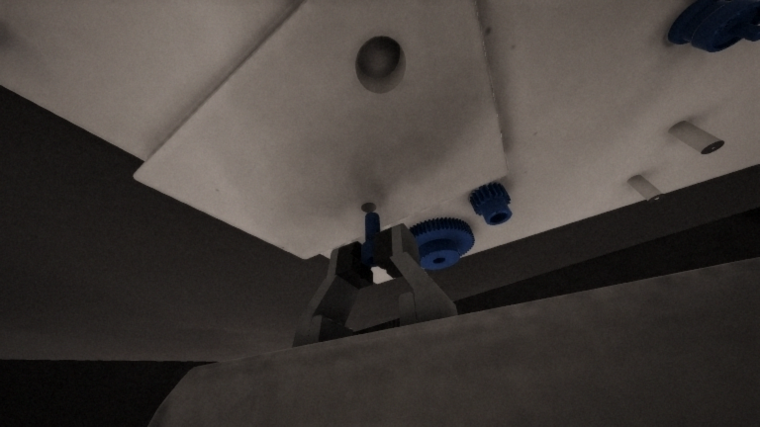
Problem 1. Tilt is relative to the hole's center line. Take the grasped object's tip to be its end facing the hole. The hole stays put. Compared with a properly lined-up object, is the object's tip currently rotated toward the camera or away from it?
The tip is rotated 4° away from the camera.
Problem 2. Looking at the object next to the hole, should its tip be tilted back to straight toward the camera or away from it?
Its tip should be tilted back toward the camera.
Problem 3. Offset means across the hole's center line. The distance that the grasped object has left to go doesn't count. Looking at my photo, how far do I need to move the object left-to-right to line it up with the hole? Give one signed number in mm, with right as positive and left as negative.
-1.6 mm
